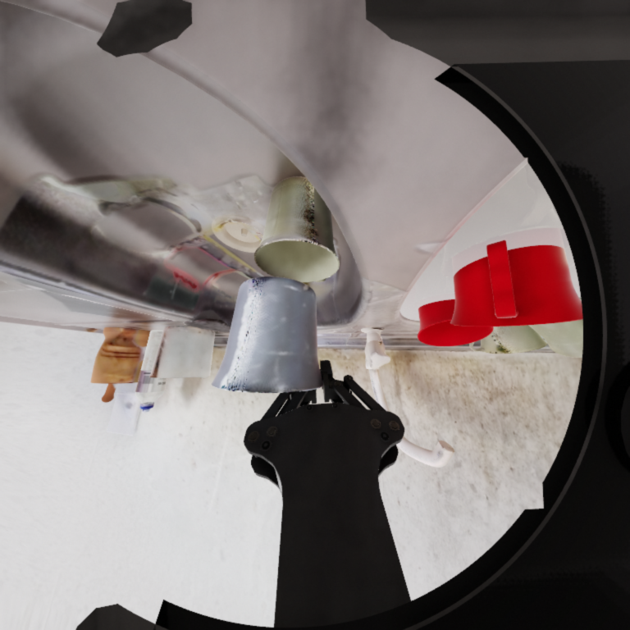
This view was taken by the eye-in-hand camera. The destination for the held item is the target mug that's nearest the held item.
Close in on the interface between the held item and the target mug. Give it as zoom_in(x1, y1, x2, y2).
zoom_in(130, 110, 410, 390)
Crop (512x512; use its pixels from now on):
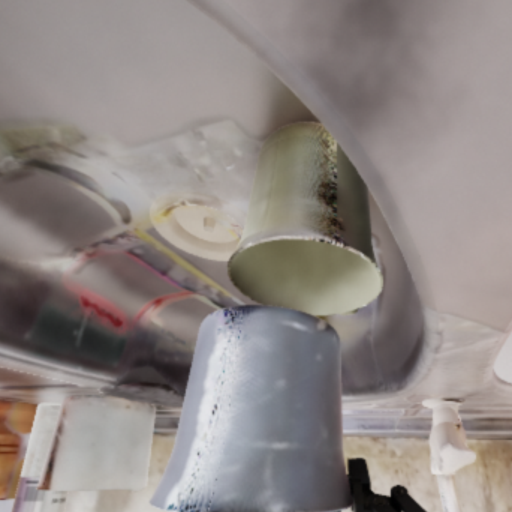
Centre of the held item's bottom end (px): [273, 326]
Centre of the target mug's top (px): [306, 285]
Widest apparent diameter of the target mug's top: 157 px
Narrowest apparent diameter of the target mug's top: 78 px
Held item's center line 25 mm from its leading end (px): [270, 374]
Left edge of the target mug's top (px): [227, 276]
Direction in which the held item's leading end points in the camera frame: [0.03, -0.98, 0.21]
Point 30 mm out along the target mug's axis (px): [303, 333]

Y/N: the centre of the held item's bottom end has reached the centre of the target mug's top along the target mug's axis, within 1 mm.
No
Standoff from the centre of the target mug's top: 32.5 mm
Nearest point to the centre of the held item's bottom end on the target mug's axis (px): [303, 337]
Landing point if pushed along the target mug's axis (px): [278, 270]

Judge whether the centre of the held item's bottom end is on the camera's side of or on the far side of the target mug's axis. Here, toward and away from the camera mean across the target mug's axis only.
Camera's side

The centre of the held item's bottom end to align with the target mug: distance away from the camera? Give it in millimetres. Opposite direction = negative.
12.6

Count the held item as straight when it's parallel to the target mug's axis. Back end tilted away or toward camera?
away
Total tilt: 2°
